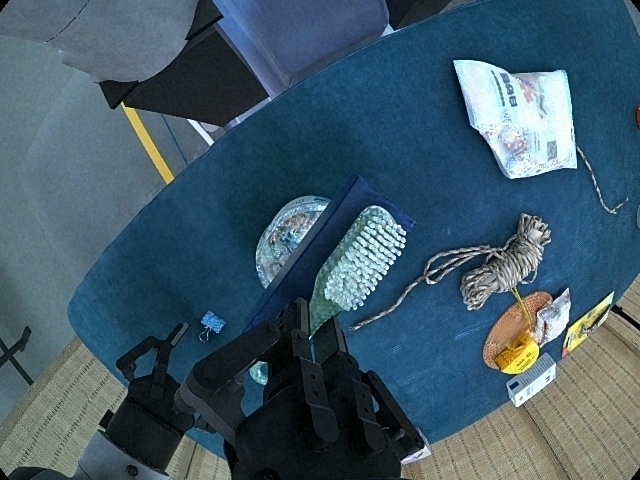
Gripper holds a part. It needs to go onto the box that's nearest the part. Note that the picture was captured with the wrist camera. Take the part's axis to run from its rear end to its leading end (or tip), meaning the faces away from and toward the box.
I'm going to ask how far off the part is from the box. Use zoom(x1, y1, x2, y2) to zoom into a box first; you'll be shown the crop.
zoom(160, 90, 550, 480)
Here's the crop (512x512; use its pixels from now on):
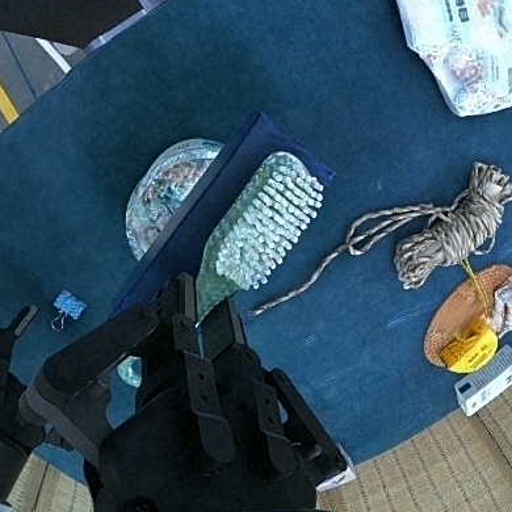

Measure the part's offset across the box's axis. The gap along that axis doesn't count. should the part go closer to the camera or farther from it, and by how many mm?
closer to the camera, 10.4 mm

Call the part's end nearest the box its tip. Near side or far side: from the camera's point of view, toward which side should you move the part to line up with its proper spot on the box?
Near side

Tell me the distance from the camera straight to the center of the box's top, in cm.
19.5 cm

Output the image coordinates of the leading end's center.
(207, 289)

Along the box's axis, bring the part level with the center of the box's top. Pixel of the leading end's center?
(206, 275)

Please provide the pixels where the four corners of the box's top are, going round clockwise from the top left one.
(261, 112), (339, 174), (174, 362), (103, 324)

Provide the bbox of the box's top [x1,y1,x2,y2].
[103, 112, 339, 362]

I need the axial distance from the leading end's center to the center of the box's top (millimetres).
13.5

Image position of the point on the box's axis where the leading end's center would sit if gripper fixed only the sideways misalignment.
(212, 271)

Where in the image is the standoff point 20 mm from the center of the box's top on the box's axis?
(212, 278)

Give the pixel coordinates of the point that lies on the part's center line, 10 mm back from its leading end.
(209, 298)

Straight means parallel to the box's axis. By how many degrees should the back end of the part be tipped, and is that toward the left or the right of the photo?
4°, toward the left.

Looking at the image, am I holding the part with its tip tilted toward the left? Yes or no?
Yes

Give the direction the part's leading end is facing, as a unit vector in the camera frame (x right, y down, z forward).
[-0.10, -0.25, 0.96]

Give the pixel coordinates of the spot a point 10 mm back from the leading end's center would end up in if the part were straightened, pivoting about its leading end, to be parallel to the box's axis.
(207, 299)

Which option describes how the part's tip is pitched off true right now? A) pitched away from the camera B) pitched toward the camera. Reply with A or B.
A
